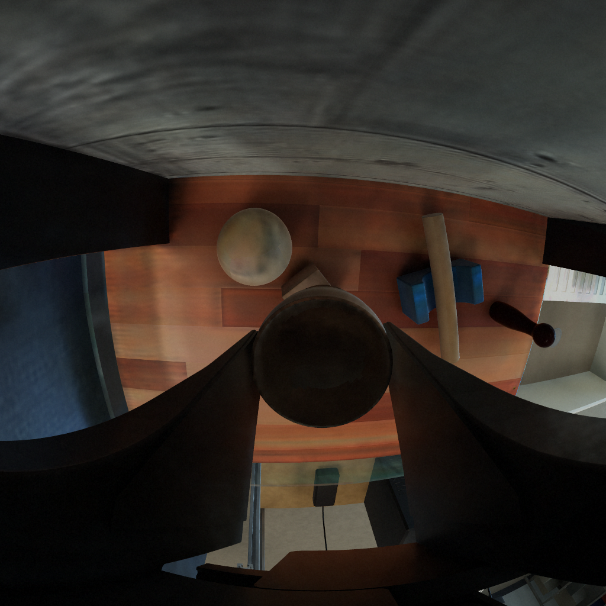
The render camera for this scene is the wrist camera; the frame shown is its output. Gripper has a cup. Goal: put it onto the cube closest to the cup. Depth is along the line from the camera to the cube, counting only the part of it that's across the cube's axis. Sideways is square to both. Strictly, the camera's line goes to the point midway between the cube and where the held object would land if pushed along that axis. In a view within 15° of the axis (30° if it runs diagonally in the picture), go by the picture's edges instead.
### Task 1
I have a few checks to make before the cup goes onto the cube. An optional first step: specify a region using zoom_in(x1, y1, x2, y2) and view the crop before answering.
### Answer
zoom_in(250, 240, 430, 420)
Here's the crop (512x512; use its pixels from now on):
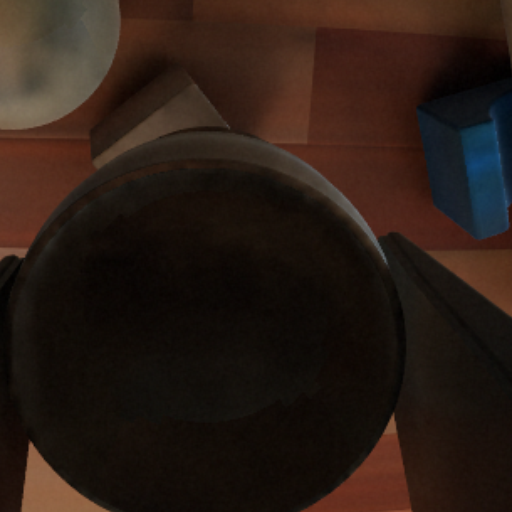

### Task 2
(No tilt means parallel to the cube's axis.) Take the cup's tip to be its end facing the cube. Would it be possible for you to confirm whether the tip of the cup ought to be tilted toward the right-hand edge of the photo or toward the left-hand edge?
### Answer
It ought to be tilted toward the left-hand edge.

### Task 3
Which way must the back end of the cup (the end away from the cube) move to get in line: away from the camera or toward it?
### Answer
Away from the camera

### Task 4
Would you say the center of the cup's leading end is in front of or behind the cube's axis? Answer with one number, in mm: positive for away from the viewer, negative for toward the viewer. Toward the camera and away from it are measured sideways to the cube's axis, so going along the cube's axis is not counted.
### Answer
1.4

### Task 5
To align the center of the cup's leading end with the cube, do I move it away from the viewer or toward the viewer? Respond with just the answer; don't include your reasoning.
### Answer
toward

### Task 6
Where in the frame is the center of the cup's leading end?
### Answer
(208, 241)

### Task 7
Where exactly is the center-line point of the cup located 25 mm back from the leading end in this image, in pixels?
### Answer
(207, 282)

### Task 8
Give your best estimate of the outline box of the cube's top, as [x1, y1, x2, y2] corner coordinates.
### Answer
[89, 81, 271, 259]

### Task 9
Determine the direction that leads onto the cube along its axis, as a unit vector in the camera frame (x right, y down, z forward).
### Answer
[-0.09, -0.28, 0.96]

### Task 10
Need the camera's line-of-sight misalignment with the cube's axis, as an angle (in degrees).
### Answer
17

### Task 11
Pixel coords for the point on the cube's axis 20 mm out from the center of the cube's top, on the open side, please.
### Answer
(194, 200)

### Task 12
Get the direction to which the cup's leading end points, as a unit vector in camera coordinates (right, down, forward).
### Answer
[0.07, -0.17, 0.98]

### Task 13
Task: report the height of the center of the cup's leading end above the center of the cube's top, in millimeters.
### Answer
39.1

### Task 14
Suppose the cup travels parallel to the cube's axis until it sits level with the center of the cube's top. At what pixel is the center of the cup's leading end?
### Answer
(182, 179)

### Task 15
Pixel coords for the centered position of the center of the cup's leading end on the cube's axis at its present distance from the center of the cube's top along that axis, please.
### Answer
(208, 233)
